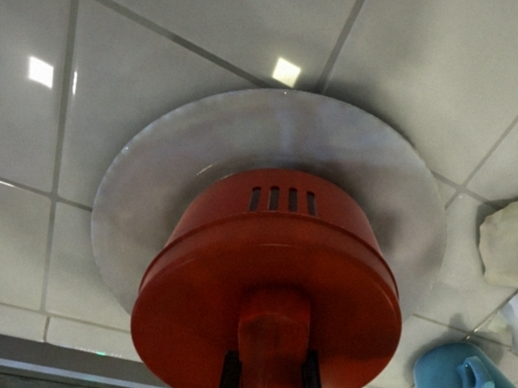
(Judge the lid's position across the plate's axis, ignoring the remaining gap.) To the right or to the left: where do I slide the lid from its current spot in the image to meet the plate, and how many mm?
To the left, 2 mm

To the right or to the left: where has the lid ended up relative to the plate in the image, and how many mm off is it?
To the right, 2 mm

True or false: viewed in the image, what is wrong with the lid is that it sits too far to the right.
True

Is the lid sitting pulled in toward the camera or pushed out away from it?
Pulled in toward the camera, 10 mm.

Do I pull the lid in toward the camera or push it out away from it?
Push it out away from the camera, 10 mm.
